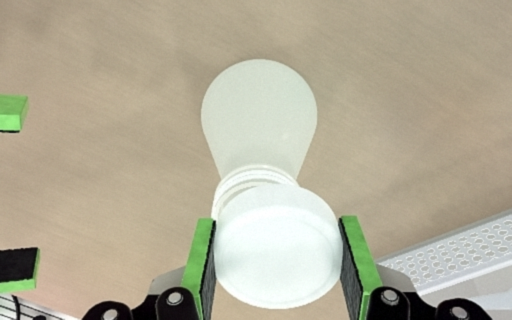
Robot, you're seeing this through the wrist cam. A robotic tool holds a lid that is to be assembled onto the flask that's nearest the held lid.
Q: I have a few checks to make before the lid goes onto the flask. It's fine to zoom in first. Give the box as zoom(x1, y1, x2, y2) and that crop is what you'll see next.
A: zoom(150, 90, 380, 320)
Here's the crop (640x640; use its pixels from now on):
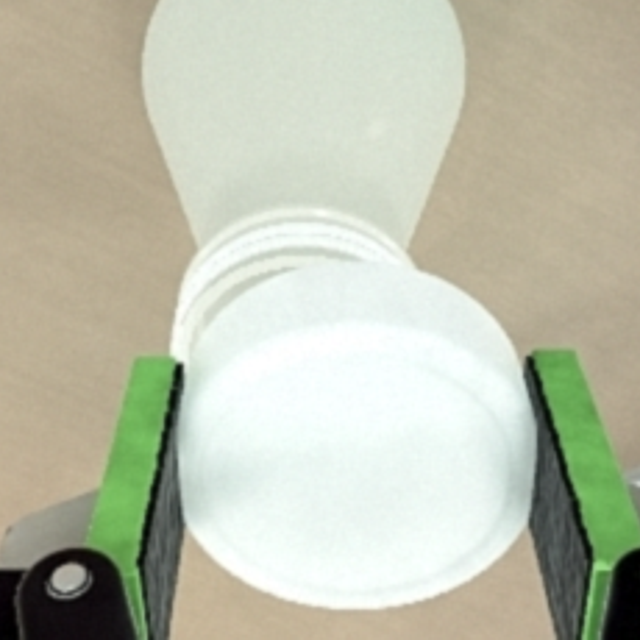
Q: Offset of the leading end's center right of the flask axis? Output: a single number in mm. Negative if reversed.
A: 8
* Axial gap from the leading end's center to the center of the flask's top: 19 mm
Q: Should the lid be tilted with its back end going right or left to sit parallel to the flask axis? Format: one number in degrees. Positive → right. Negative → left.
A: 1
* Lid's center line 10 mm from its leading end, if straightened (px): (354, 442)
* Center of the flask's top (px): (303, 366)
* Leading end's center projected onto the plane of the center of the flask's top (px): (347, 337)
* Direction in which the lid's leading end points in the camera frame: [0.02, -0.46, 0.89]
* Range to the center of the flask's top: 18.9 cm
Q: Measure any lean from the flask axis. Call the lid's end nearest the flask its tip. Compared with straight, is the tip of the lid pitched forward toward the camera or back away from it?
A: The tip is pitched forward toward the camera.
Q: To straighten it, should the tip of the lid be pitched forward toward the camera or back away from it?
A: The tip should be pitched back away from the camera.
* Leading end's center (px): (352, 402)
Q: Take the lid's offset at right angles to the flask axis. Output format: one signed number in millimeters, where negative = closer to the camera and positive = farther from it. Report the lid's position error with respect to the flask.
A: -6
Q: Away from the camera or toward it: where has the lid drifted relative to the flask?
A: Toward it
